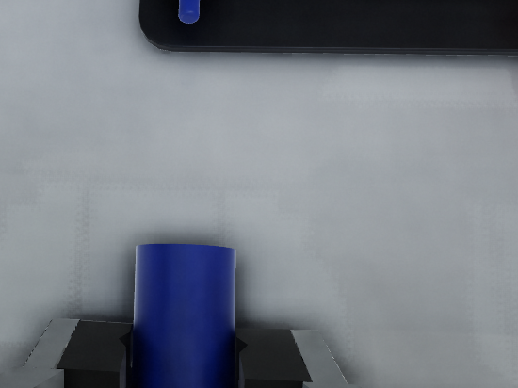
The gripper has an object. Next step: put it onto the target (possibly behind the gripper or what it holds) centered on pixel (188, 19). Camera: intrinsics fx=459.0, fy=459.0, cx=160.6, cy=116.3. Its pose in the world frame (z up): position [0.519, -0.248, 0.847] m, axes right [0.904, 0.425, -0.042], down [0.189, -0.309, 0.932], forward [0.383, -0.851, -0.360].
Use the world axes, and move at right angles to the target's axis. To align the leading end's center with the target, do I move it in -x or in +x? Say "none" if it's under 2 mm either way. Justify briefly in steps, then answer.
Move right ≈ -0.4 mm, along [0.89, 0.47, 0.00]
Move away from the camera ≈ -8.0 mm, along [0.47, -0.89, 0.00]
x: -0.4 × 0.89 + -8.0 × 0.47 = -4.1 mm
Answer: -x

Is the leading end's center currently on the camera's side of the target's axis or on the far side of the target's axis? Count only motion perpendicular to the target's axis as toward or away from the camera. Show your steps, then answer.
Leading end at [185, 248], target at [188, 19]
Gap along the axis ≈ 46.0 mm
Pushed straight on, it lands at [190, 39]
Its miss has a component of 19.5 px away from the camera
Scale that way ≈ 2.45 px/mm
Offset = 19.5 / 2.45 = 8.0 mm
Answer: far side

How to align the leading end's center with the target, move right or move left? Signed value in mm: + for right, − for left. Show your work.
Leading end at [185, 248], target at [188, 19]
Gap along the axis ≈ 46.0 mm
Pushed straight on, it lands at [190, 39]
Its miss has a component of 1.9 px right
Scale that way ≈ 4.56 px/mm
Offset = 1.9 / 4.56 = 0.4 mm
Answer: -0.4

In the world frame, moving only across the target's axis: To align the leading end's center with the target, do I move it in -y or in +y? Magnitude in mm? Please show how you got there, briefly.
Move right ≈ -0.4 mm, along [0.89, 0.47, 0.00]
Move away from the camera ≈ -8.0 mm, along [0.47, -0.89, 0.00]
y: -0.4 × 0.47 + -8.0 × -0.89 = 6.9 mm
Answer: 6.9 mm +y

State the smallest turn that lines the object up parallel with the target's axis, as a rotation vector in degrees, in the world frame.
[-1, 0, 0]

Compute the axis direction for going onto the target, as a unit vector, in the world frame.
[0.00, 0.00, -1.00]

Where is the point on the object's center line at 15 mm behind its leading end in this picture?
[183, 334]

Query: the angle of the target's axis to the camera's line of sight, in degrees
57

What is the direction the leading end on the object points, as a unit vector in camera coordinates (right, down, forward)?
[0.04, -0.94, 0.35]

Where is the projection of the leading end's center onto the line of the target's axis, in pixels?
[183, 244]
